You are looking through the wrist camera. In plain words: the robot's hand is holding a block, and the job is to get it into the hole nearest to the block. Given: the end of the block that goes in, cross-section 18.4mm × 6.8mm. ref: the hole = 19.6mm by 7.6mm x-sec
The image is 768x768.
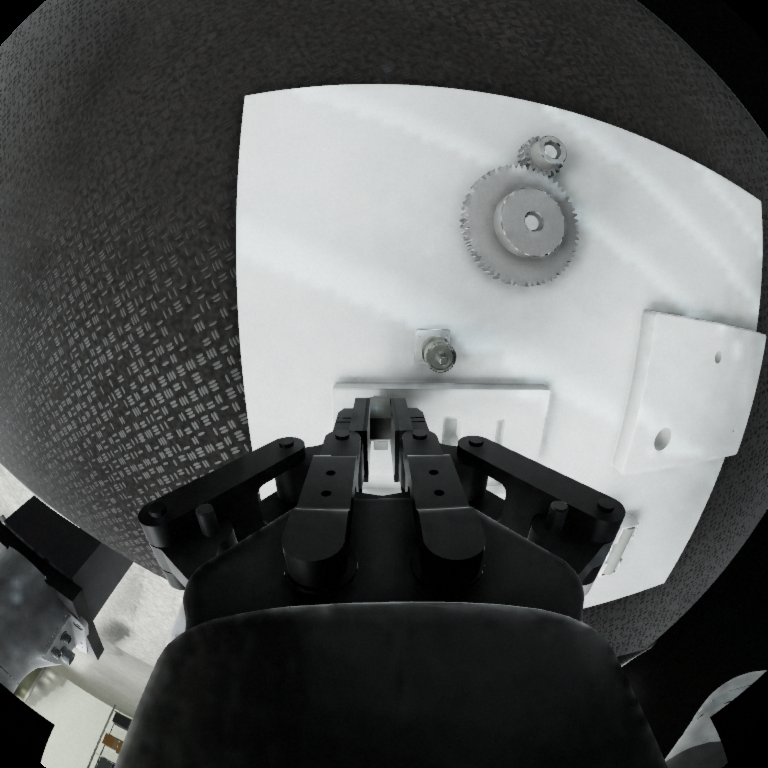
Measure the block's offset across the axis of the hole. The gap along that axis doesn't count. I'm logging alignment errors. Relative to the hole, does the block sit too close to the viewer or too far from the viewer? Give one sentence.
It sits too close to the viewer.

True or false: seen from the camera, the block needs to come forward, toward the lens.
False

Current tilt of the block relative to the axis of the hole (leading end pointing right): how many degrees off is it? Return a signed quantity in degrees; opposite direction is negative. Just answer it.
0

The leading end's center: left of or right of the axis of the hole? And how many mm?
Left, 0.4 mm

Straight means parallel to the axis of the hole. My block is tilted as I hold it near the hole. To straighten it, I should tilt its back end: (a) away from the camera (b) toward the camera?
a

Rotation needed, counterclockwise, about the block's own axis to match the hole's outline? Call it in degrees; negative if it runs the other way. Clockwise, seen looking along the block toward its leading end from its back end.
-1

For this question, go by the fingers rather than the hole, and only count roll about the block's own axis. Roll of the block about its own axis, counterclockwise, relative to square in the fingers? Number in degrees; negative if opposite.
0

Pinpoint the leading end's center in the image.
(380,413)

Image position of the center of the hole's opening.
(381,433)

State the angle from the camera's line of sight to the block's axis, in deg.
15°

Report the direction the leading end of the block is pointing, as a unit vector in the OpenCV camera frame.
[-0.01, -0.18, 0.98]

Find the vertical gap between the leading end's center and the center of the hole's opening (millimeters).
2.5 mm

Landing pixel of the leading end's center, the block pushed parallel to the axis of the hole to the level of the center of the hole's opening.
(380,411)

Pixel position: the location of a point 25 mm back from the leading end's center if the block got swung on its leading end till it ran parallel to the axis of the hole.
(380,435)

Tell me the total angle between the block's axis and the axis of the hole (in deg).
7°
